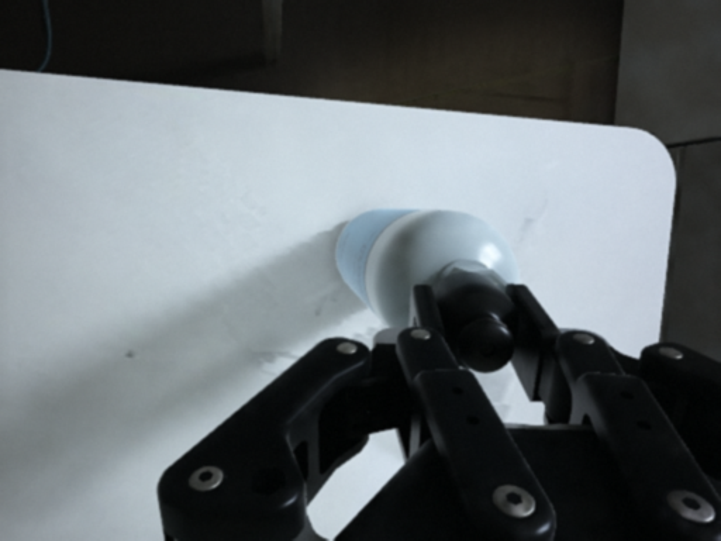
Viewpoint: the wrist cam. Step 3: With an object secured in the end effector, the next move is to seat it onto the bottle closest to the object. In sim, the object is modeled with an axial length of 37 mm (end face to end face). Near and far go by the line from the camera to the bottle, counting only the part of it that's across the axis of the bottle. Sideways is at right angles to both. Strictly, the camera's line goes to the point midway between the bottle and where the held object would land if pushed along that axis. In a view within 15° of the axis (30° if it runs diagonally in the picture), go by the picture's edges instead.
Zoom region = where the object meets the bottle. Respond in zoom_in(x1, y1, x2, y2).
zoom_in(360, 170, 600, 410)
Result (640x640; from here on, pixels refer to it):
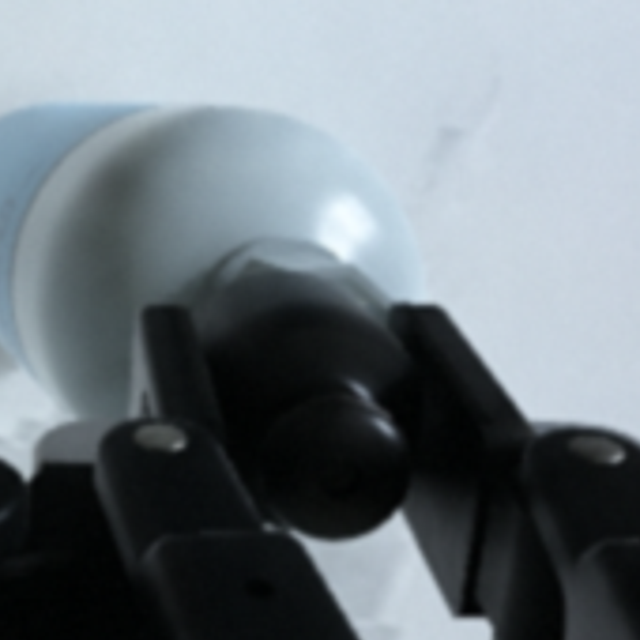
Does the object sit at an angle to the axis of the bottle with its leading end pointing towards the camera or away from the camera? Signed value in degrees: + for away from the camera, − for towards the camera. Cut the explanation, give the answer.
6
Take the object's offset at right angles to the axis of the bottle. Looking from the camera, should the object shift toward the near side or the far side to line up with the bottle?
Far side
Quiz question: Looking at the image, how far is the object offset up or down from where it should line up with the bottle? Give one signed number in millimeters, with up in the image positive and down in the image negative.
-6 mm
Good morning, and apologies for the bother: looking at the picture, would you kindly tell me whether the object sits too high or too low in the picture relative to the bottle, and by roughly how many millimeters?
Too low, by 6 mm
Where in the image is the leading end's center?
[276, 371]
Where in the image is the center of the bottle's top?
[326, 344]
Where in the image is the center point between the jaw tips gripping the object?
[280, 372]
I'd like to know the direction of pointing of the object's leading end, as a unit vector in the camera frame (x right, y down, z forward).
[0.02, -0.23, 0.97]
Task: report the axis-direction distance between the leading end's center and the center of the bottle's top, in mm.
7 mm
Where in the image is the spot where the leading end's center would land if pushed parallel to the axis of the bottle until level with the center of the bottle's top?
[257, 361]
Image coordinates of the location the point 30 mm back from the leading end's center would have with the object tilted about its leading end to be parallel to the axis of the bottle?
[378, 426]
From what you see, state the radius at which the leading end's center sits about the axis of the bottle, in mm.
10 mm
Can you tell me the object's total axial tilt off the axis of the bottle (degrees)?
12°
